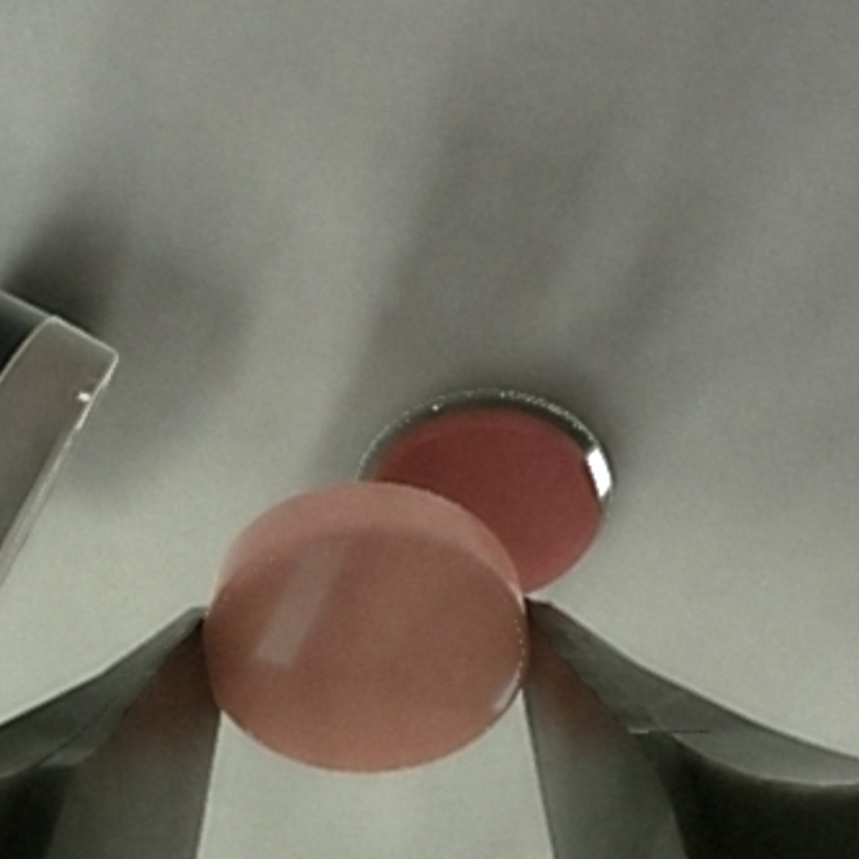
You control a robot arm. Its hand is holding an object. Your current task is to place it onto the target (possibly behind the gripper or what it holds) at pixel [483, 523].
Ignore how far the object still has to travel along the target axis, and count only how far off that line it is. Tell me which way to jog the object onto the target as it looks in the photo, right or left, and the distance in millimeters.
Right, 22.7 millimeters
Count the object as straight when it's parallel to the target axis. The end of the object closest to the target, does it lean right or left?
It leans left.
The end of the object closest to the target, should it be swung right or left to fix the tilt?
It should be swung right.
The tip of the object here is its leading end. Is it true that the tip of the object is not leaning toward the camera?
Yes
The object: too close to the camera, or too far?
Too close
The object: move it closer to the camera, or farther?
Farther
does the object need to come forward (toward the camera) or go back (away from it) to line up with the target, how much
back, 1.5 mm
